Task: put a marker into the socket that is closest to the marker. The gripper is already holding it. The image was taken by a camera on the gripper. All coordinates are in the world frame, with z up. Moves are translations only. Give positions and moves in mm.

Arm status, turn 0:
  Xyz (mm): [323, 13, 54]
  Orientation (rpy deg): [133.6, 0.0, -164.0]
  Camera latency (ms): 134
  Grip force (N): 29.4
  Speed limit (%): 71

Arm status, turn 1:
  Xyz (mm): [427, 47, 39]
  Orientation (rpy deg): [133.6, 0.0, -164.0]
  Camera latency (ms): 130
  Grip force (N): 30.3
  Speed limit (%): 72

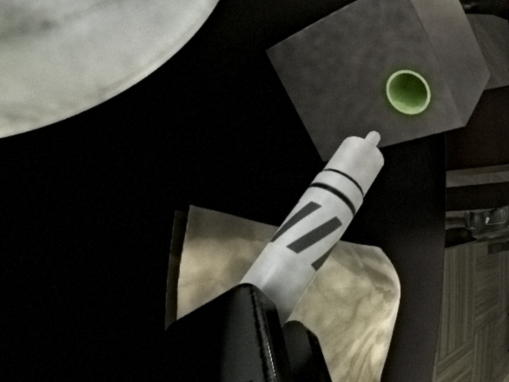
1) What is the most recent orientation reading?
[133.6, 0.0, -164.0]

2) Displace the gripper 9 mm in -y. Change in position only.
[0, -9, 0]

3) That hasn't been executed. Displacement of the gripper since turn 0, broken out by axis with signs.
[104, 34, -15]
